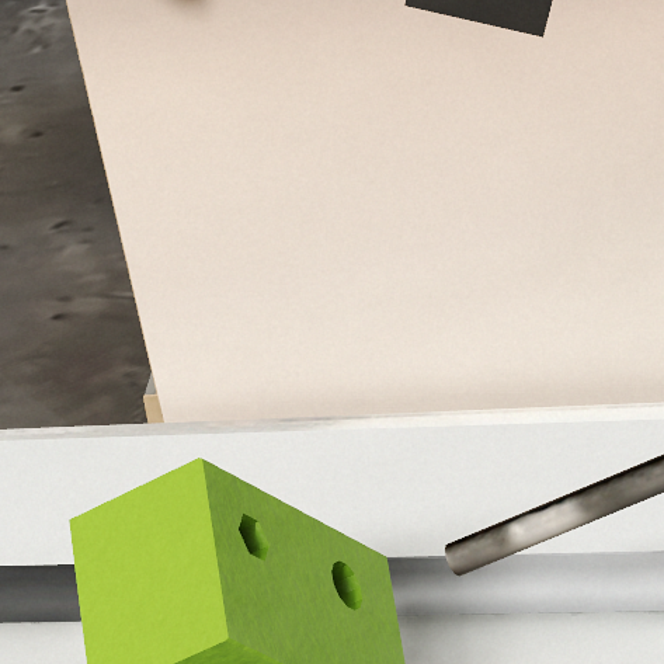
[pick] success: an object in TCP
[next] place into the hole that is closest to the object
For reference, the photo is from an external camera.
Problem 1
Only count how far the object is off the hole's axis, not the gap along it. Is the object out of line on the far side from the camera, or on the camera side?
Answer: On the far side from the camera, 5.4 mm.
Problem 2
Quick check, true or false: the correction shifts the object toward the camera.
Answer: True
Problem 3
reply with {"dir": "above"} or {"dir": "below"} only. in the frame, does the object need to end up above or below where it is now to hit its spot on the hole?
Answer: {"dir": "above"}
